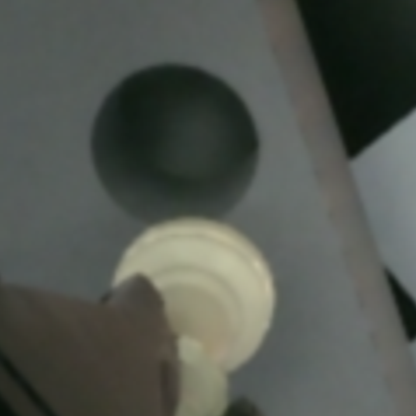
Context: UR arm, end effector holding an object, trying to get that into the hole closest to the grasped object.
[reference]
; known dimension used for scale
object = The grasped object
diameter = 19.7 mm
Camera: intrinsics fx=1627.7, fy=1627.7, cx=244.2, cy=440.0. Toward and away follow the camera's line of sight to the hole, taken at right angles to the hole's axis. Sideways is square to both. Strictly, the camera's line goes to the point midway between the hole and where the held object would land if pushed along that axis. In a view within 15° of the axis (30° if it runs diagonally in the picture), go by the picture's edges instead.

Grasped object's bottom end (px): [195, 290]
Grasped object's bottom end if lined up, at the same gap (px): [144, 213]
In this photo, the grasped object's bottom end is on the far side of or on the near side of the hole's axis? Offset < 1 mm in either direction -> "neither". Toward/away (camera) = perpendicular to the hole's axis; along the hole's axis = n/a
Far side
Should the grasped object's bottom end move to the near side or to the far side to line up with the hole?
Near side
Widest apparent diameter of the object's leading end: 160 px
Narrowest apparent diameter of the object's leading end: 143 px
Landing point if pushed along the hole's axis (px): [218, 217]
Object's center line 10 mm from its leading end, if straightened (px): [186, 319]
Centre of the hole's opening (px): [174, 148]
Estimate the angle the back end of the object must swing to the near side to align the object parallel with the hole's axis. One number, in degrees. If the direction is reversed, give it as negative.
5
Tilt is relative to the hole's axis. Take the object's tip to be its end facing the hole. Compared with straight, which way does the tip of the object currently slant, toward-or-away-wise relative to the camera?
Toward the camera
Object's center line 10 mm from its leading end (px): [184, 326]
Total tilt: 5 degrees
